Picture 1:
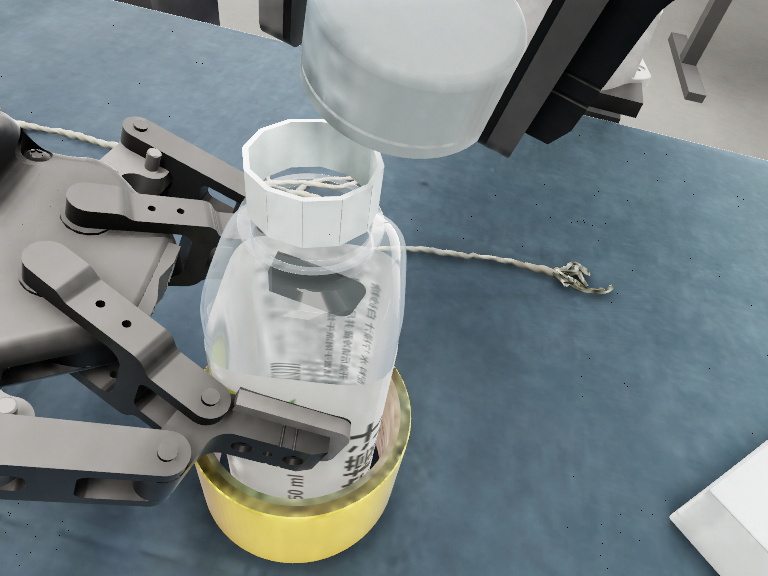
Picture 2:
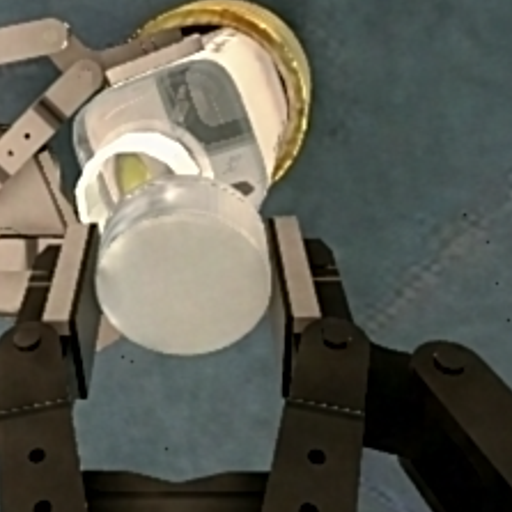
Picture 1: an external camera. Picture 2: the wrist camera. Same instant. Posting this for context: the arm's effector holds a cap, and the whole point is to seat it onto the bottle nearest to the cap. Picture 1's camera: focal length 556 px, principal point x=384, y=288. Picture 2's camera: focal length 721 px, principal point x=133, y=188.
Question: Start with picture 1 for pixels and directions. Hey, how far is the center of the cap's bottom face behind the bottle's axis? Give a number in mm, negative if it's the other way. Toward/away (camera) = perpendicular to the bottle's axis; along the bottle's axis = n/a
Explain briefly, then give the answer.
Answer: Picture 1: leading end at x=399, y=81, bottle at x=313, y=156
Picture 2: leading end at x=183, y=245, bottle at x=134, y=203
Let g be the gap along the axis, d the offset away from picture 1's camera, and s the offset to the right in picture 1
s ≈ 17.6 mm
In picture 1 it looks 15.8 mm out along the axis: 0.82 g + 0.57 d - 0.04 s = 15.8
In picture 2 it looks 16.1 mm across the axis (right is positive): -0.87 d + 0.5 s = 16.1
Solving: g = 26.0 mm, d = -8.4 mm
=> -8.4

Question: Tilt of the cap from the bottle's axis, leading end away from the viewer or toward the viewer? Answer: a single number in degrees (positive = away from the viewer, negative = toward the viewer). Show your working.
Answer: If it were straight, the cap would be seen about 63° from end-on
It's seen about 50° from end-on
Its rear end leans 63 - 50 = 13° toward the viewer, so its leading end points away from the viewer
=> +13

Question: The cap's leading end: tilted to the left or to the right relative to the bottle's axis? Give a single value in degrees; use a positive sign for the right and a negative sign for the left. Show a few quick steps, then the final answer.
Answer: Leading end at x=399, y=81
10 mm back along its center line: x=412, y=40
If it were straight, that would be at x=407, y=32
The difference has a component of 4.9 px to the right
At about 5.26 px/mm, that's 4.9 / 5.26 = 0.9 mm
Its rear end leans asin(0.9 / 10) = 5° that way, so its leading end points to the left
=> -5
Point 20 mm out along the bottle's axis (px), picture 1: x=316, y=79
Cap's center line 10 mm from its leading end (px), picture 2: x=182, y=268
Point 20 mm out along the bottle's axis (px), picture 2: x=114, y=228
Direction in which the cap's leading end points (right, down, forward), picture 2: [0.08, -0.47, 0.88]
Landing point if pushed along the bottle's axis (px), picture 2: x=201, y=210
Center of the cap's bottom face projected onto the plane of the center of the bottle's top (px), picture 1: x=384, y=184

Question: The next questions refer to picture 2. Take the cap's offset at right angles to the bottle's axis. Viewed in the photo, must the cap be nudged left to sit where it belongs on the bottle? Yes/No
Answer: Yes
